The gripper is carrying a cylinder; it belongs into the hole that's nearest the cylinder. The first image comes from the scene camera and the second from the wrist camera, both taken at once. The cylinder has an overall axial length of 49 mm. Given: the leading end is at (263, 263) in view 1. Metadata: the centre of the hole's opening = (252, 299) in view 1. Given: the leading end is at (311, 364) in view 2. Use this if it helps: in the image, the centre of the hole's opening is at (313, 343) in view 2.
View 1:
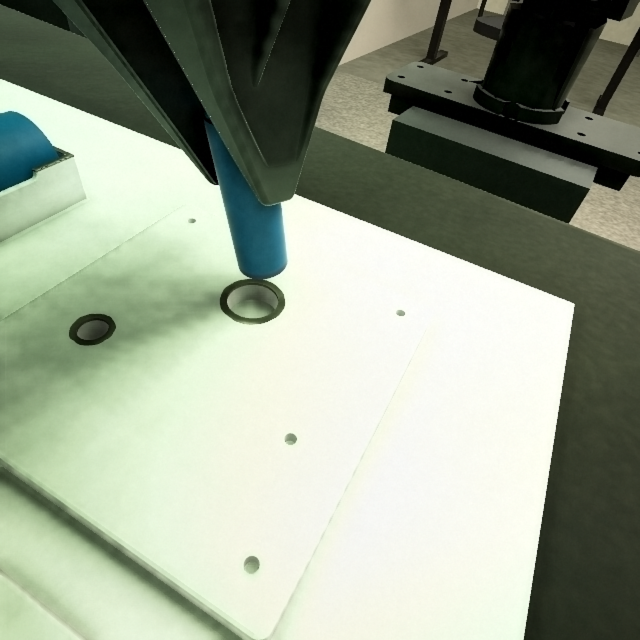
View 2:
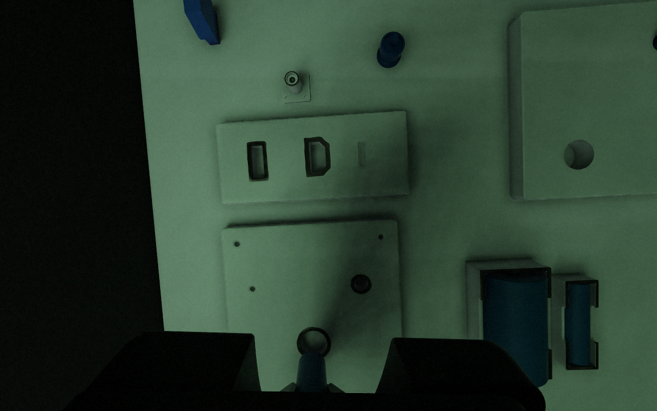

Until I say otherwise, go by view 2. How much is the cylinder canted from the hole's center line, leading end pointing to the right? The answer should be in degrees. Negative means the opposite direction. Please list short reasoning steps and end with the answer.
Leading end at (311, 364)
20 mm back along its center line: (311, 383)
If it were straight, that would be at (307, 388)
The difference has a component of 2.6 px to the right
At about 1.92 px/mm, that's 2.6 / 1.92 = 1.4 mm
Its rear end leans asin(1.4 / 20) = 4° that way, so its leading end points to the left
So: -4
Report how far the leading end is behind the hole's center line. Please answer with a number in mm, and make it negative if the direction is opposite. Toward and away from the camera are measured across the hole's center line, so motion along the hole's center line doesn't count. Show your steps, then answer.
View 2: leading end at (311, 364), hole at (313, 343)
View 1: leading end at (263, 263), hole at (252, 299)
Let g be the gap along the axis, d the offset away from view 2's camera, and s the offset to the right in view 2
s ≈ 0.8 mm
In view 2 it looks 10.9 mm out along the axis: 0.51 g + 0.86 d = 10.9
In view 1 it looks 11.9 mm out along the axis: 0.72 g + 0.48 d + 0.51 s = 11.9
Solving: g = 12.4 mm, d = 5.3 mm
So: 5.3
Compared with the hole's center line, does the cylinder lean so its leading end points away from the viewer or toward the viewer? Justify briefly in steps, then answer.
If it were straight, the cylinder would be seen about 34° from end-on
It's seen about 26° from end-on
Its rear end leans 34 - 26 = 8° toward the viewer, so its leading end points away from the viewer
So: away
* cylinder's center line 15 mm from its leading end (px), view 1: (256, 225)
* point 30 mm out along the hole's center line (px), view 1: (253, 224)
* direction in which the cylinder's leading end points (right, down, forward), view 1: [0.03, 0.64, 0.76]
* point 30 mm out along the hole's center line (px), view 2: (308, 375)
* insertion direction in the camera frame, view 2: [0.04, -0.06, 1.00]
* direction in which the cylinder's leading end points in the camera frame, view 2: [-0.05, 0.07, 1.00]
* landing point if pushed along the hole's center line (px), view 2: (313, 352)
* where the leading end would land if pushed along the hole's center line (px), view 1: (262, 291)
